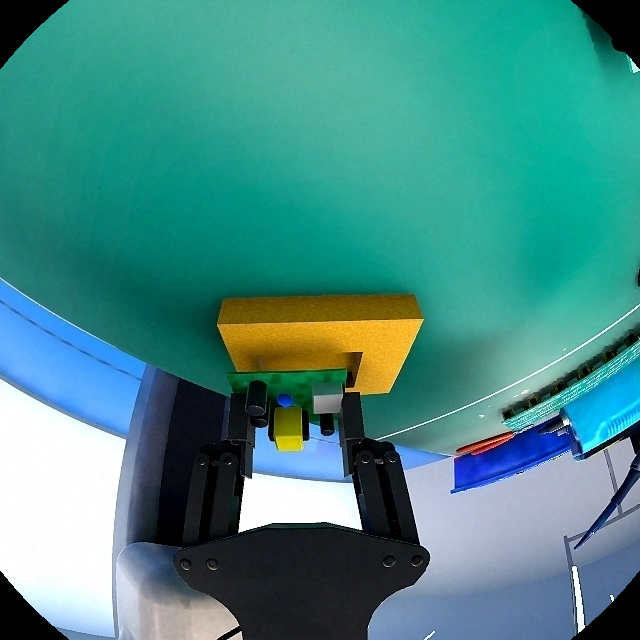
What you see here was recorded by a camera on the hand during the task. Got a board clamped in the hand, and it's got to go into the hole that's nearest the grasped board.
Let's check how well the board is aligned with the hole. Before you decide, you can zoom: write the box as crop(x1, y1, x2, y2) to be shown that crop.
crop(170, 210, 430, 470)
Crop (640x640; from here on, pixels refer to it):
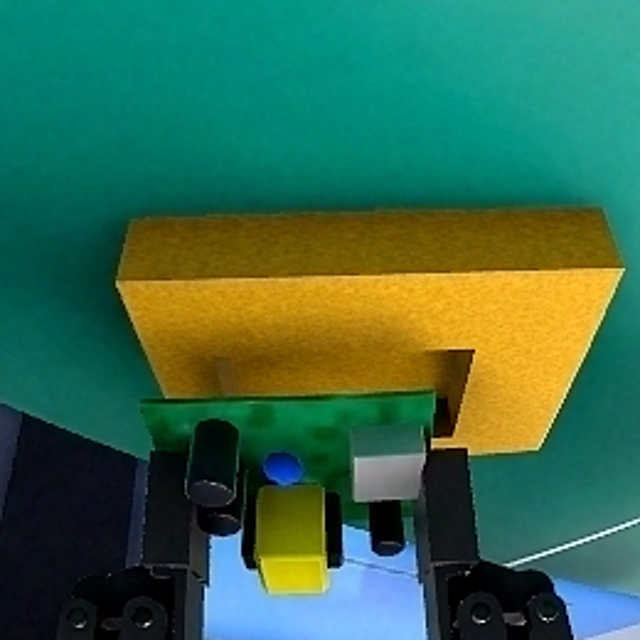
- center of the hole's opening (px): (345, 402)
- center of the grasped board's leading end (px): (294, 463)
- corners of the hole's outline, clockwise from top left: (212, 356), (475, 348), (452, 437), (240, 443)
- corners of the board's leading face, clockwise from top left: (140, 397), (435, 388), (423, 511), (183, 517)
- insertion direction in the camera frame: [-0.05, -0.76, 0.65]
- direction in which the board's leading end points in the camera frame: [-0.06, -0.60, 0.80]
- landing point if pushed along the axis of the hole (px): (295, 376)
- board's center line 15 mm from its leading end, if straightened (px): (293, 542)
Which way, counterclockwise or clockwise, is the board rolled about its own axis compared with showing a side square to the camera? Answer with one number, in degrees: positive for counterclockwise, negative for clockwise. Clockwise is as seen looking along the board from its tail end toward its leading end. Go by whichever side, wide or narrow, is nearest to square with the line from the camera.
5
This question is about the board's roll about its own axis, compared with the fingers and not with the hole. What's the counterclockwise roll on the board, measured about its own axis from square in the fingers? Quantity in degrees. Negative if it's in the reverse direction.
2
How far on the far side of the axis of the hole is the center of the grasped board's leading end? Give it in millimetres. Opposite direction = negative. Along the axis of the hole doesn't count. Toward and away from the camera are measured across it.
-10.5
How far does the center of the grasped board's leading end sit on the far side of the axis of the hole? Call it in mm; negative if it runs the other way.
-10.5
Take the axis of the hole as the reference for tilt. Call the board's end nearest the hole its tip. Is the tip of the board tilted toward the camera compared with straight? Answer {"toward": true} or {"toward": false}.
{"toward": false}
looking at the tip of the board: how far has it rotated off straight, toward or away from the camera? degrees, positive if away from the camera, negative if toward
+13°
